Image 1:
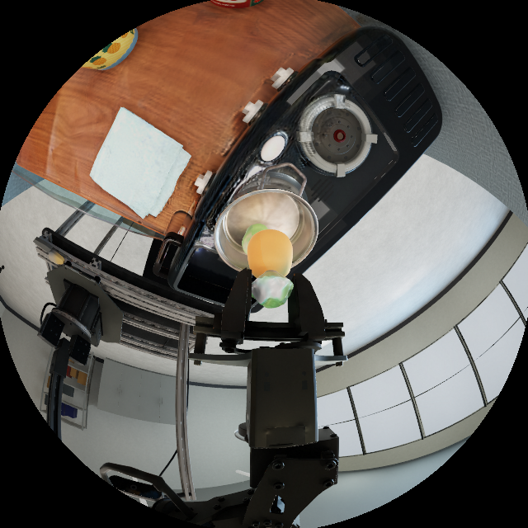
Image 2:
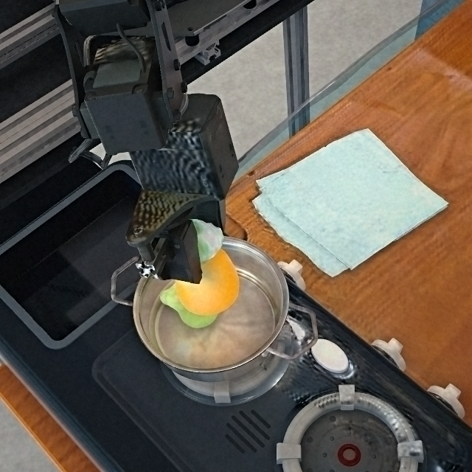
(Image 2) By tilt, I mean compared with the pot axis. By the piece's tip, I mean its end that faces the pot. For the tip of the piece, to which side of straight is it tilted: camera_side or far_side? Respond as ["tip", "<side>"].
["tip", "camera_side"]
